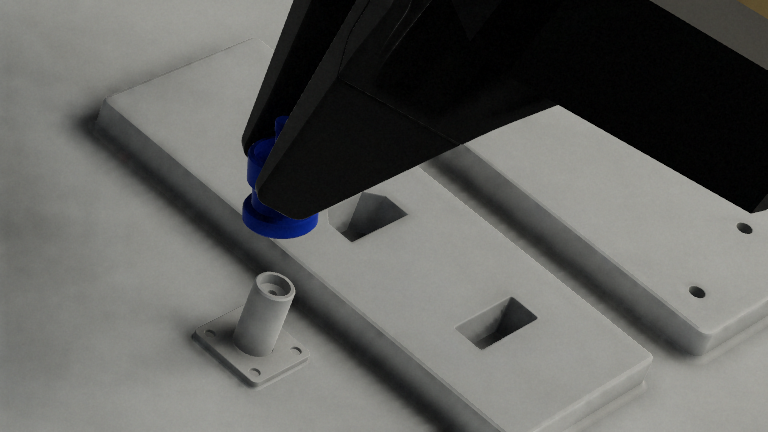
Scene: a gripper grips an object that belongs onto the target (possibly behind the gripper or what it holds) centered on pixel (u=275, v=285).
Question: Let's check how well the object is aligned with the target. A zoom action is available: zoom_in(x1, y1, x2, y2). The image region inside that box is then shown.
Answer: zoom_in(150, 50, 460, 360)
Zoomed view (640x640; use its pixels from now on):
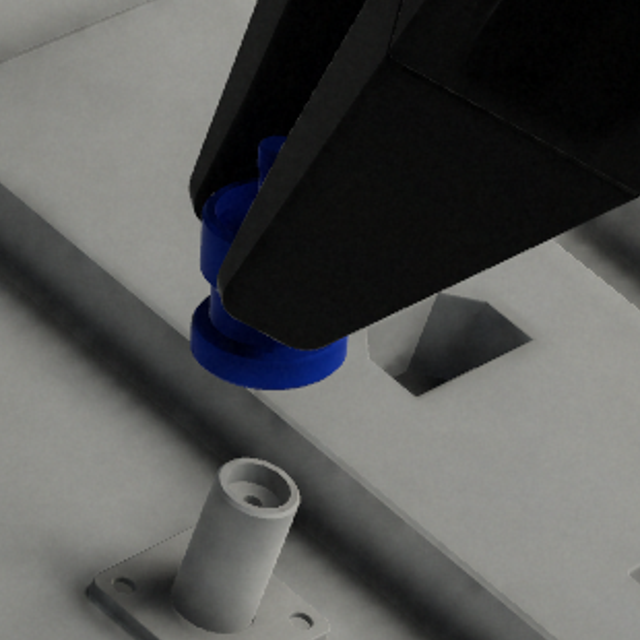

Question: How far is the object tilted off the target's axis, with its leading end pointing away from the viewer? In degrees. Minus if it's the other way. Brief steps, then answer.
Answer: If it were straight, the object would be seen about 54° from end-on
It's seen about 58° from end-on
Its rear end leans 58 - 54 = 4° away from the viewer, so its leading end points toward the viewer
=> -4

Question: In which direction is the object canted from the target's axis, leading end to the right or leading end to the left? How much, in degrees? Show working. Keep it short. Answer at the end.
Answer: Leading end at [268, 351]
20 mm back along its center line: [277, 163]
If it were straight, that would be at [332, 185]
The difference has a component of 59.4 px to the left
At about 11.04 px/mm, that's 59.4 / 11.04 = 5.4 mm
Its rear end leans asin(5.4 / 20) = 16° that way, so its leading end points to the right
=> Right, 16 deg

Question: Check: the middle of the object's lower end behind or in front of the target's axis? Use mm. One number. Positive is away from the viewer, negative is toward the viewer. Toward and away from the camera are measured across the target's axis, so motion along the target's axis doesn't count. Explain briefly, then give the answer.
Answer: Leading end at [268, 351], target at [258, 485]
Gap along the axis ≈ 14.4 mm
Pushed straight on, it lands at [223, 465]
Its miss has a component of 5.7 px away from the viewer
Scale that way ≈ 6.52 px/mm
Offset = 5.7 / 6.52 = 0.9 mm
=> +0.9

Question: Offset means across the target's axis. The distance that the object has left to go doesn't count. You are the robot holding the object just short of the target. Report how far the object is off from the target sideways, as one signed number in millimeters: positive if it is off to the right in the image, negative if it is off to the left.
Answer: -3.7 mm

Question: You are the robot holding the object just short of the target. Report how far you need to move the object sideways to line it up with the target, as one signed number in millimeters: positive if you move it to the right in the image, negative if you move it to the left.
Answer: +3.7 mm

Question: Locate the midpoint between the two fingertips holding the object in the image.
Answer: [255, 289]

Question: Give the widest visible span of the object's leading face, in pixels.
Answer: 157 px

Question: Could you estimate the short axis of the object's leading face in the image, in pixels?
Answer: 82 px

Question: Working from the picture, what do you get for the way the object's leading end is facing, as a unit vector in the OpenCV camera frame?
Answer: [-0.06, 0.85, 0.52]

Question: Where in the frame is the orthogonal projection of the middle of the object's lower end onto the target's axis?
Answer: [304, 370]
